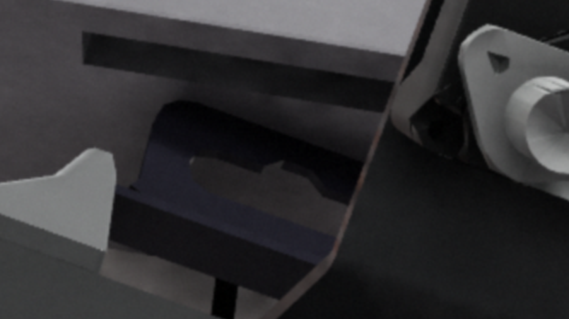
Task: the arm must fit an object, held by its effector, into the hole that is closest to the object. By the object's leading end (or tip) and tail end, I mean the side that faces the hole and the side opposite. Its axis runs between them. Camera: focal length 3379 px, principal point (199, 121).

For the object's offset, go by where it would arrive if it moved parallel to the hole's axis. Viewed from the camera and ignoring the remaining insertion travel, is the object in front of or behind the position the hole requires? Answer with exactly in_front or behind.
behind

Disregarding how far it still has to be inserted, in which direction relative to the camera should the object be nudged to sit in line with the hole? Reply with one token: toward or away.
toward

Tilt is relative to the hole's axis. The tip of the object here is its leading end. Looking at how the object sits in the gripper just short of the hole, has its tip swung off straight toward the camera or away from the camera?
Its tip has swung 7° away from the camera.

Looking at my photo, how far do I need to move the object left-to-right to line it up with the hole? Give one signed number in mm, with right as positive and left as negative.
-8.8 mm

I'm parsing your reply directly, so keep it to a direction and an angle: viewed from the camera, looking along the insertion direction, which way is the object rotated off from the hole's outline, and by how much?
clockwise 16°

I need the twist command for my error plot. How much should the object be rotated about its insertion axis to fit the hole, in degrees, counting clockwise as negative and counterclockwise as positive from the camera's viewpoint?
16°

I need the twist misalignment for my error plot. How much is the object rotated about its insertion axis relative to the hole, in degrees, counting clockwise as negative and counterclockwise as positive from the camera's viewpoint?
-16°
